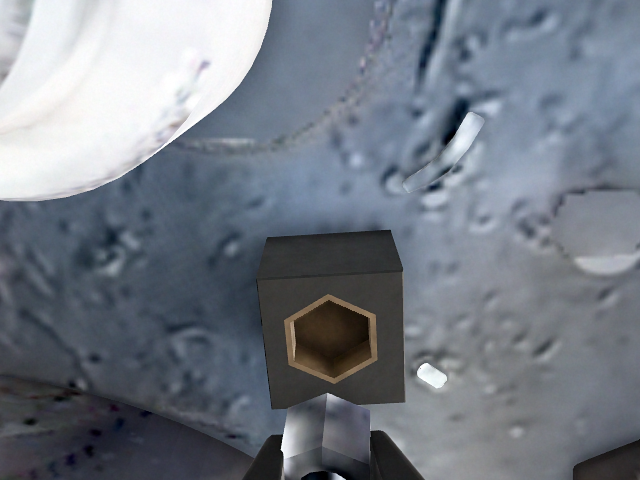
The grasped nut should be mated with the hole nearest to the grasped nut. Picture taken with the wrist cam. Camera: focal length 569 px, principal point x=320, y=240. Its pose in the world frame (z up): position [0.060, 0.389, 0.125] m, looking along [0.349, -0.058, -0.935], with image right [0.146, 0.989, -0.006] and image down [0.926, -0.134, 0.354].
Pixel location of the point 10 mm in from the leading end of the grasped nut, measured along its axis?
x=325, y=473

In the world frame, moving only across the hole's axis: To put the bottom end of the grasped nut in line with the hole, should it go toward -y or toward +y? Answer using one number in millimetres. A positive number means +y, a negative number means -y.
1.6

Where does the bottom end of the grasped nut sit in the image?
x=329, y=424

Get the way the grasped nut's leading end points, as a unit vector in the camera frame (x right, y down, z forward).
[0.09, -0.55, 0.83]

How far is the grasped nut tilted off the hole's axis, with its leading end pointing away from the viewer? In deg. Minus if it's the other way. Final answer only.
-13

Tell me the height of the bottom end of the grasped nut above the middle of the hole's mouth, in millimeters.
16.3 mm

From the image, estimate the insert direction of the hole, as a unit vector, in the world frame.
[0.00, 0.00, -1.00]

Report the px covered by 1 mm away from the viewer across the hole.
4.3

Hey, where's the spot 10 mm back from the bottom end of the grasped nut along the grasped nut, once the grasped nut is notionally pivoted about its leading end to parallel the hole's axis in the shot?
x=330, y=464

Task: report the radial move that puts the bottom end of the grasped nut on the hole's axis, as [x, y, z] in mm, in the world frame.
[-7.8, 1.6, 0.0]

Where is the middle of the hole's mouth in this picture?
x=331, y=340

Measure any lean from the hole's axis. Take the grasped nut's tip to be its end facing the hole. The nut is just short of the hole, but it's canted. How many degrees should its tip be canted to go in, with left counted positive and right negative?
+5°

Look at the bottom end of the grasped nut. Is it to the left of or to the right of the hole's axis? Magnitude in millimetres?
left, 0.6 mm

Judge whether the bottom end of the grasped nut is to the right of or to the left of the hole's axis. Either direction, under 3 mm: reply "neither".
neither

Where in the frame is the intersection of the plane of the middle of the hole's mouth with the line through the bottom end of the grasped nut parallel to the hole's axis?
x=329, y=373

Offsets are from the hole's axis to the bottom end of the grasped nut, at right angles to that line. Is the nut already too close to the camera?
No

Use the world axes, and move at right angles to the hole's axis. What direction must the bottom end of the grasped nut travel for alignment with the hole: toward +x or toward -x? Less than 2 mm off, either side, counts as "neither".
-x

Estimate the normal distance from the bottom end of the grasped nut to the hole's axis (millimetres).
8.0 mm
